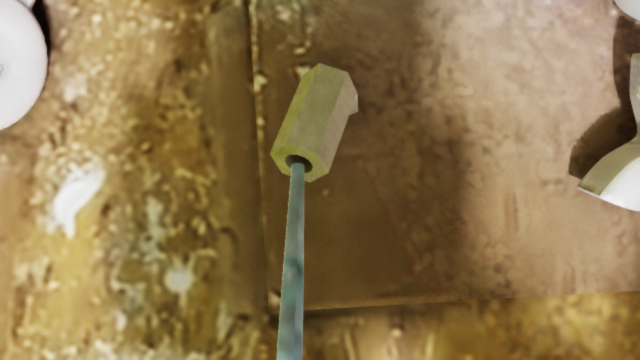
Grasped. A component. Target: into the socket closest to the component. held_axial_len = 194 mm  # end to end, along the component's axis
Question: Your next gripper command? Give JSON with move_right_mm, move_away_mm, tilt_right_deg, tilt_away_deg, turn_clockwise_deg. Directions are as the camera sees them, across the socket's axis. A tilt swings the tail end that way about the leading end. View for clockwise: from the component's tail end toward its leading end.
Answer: {"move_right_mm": 0.0, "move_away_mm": 2.1, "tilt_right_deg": -16, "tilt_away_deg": -1, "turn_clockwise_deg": 0}
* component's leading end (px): (298, 165)
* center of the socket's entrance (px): (298, 163)
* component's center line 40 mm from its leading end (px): (291, 306)
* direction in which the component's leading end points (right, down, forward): [0.02, -0.87, 0.49]
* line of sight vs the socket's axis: 57 degrees
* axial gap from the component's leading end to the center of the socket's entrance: 2.1 mm
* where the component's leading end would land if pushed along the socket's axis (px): (300, 160)
